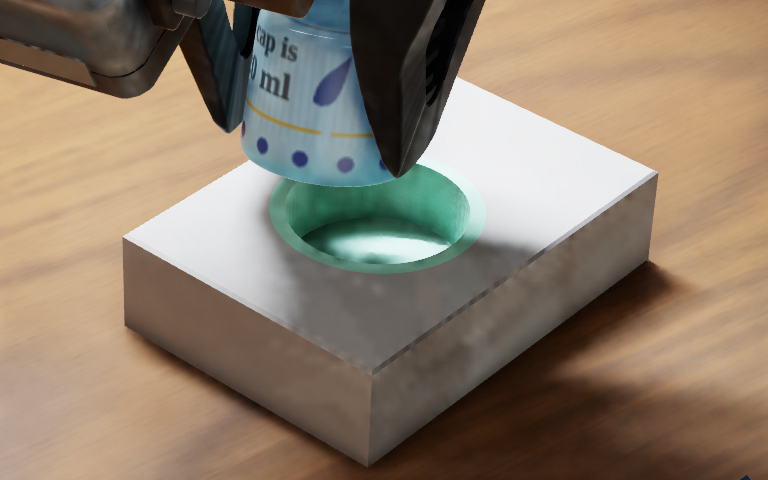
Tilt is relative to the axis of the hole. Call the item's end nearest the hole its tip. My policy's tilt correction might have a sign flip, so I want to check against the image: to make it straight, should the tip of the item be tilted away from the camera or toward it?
The tip should be tilted away from the camera.
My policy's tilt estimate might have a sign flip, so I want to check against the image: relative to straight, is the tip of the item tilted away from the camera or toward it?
The tip is tilted toward the camera.
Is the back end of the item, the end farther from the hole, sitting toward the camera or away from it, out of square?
Away from it
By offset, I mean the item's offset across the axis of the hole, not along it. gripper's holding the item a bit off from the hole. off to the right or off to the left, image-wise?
to the left
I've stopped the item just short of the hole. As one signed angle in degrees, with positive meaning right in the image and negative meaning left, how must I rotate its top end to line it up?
-5°
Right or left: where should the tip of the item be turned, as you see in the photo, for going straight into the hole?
right
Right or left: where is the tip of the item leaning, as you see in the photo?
left
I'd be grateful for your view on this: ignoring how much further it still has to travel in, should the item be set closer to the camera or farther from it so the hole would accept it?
closer
